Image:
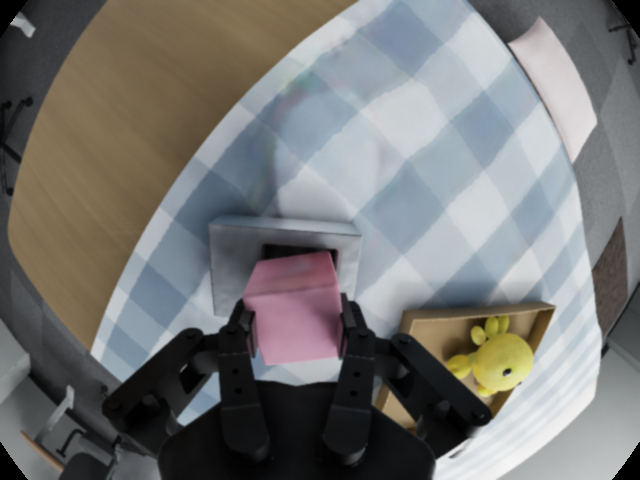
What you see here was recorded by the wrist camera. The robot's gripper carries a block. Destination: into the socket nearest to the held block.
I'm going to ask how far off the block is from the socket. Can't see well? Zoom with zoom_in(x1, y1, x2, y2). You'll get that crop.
zoom_in(220, 190, 370, 340)
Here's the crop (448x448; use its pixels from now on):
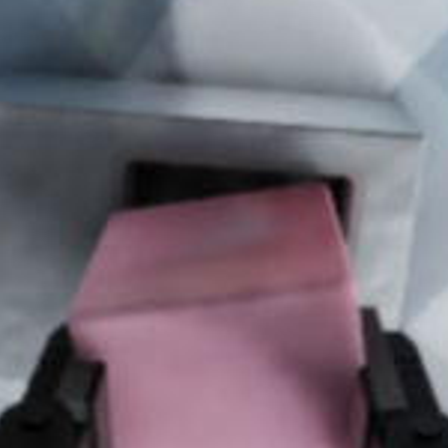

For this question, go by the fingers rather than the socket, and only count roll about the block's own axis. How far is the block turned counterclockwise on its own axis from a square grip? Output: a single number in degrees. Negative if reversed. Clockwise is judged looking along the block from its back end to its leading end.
11

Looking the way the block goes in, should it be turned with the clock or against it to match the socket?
With it

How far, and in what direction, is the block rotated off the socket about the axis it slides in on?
13 degrees counterclockwise

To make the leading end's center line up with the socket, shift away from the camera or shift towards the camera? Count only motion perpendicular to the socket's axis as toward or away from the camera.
Towards

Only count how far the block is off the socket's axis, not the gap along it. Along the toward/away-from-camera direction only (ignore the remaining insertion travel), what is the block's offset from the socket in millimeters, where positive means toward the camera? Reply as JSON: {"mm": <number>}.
{"mm": -4.7}

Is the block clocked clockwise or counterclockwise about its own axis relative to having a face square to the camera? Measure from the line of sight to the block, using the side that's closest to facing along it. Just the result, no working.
Counterclockwise

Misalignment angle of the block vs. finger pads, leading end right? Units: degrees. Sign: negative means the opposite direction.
0

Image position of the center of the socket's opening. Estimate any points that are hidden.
(232, 273)

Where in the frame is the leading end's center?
(235, 292)

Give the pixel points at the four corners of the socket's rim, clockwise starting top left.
(124, 159), (354, 176), (330, 372), (123, 356)

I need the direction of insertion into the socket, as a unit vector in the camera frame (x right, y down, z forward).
[-0.04, -0.29, 0.96]

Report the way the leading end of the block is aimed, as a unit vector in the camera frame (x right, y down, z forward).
[-0.06, -0.28, 0.96]

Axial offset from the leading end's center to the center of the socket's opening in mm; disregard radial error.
0.7 mm

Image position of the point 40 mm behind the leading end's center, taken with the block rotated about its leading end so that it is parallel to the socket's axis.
(226, 390)

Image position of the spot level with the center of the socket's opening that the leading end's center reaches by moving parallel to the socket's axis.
(235, 291)
